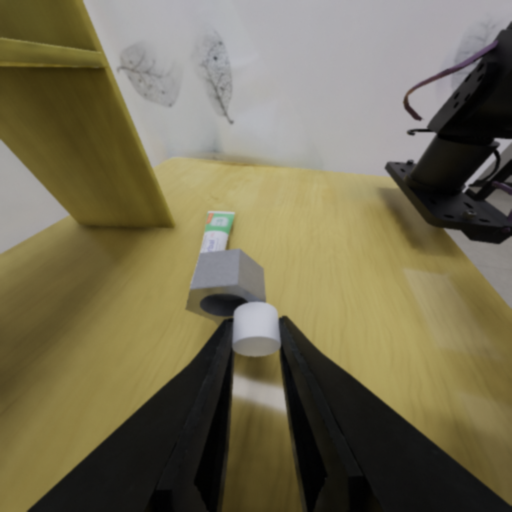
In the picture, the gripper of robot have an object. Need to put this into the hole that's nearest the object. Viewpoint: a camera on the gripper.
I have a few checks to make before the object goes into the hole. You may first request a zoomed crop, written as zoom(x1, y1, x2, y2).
zoom(120, 240, 320, 440)
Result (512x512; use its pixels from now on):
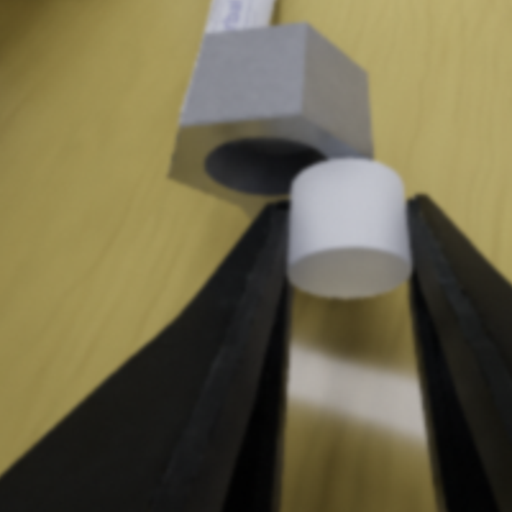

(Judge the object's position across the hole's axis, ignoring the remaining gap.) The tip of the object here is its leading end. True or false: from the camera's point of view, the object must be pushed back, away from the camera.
False

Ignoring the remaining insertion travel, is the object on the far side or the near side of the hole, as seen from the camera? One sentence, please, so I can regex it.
It is on the far side.

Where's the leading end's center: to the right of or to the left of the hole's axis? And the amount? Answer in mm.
17.4 mm right

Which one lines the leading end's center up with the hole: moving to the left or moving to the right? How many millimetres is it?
17.4 mm left

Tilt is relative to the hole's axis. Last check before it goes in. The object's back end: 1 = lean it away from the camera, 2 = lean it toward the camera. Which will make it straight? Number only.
1
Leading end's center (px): (347, 190)
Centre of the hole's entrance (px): (268, 169)
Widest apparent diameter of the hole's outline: 127 px
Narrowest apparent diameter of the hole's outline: 58 px
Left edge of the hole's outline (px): (204, 169)
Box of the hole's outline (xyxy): [204, 137, 331, 196]
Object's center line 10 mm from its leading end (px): (348, 233)
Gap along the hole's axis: 1.4 mm
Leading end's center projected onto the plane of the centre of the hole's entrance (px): (347, 184)
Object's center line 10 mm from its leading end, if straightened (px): (348, 236)
